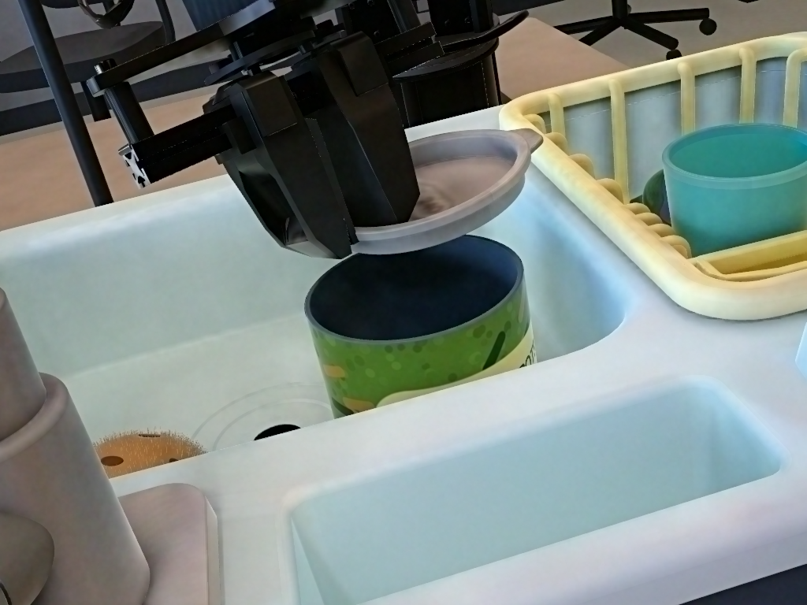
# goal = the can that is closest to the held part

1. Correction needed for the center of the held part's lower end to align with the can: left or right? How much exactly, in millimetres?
9.3 mm left
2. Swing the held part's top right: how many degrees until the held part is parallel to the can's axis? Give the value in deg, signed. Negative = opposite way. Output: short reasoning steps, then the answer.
Leading end at (429, 204)
10 mm back along its center line: (420, 174)
If it were straight, that would be at (423, 173)
The difference has a component of 4.0 px left
At about 3.39 px/mm, that's 4.0 / 3.39 = 1.2 mm
Its top leans asin(1.2 / 10) = 7° that way, so its leading end points right
So: 7
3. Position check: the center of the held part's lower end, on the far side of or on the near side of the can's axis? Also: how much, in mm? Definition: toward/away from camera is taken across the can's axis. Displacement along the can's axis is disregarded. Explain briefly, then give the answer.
Leading end at (429, 204), can at (412, 282)
Gap along the axis ≈ 12.6 mm
Pushed straight in, it lands at (436, 241)
Its miss has a component of 35.6 px to the far side
Scale that way ≈ 1.49 px/mm
Offset = 35.6 / 1.49 = 23.9 mm
So: 23.9 mm to the far side
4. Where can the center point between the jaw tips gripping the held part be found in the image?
(359, 238)
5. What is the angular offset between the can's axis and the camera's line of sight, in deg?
63
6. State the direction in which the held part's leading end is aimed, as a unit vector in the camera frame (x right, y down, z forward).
[0.30, 0.83, 0.48]
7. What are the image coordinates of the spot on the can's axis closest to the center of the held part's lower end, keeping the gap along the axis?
(404, 243)
